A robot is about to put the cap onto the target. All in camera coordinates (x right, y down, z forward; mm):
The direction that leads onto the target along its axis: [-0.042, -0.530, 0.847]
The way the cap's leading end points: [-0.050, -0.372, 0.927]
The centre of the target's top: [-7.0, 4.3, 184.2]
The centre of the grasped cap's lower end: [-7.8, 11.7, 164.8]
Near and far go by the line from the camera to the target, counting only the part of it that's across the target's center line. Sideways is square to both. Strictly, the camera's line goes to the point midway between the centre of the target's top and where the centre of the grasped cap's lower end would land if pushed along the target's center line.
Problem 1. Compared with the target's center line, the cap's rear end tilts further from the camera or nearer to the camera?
Nearer
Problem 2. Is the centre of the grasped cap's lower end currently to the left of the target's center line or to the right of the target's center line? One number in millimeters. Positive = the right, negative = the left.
-2
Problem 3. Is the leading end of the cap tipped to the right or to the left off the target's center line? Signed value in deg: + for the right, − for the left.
0
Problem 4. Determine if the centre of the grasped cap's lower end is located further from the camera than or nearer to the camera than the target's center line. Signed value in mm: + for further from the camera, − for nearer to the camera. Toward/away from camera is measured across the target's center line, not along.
-4
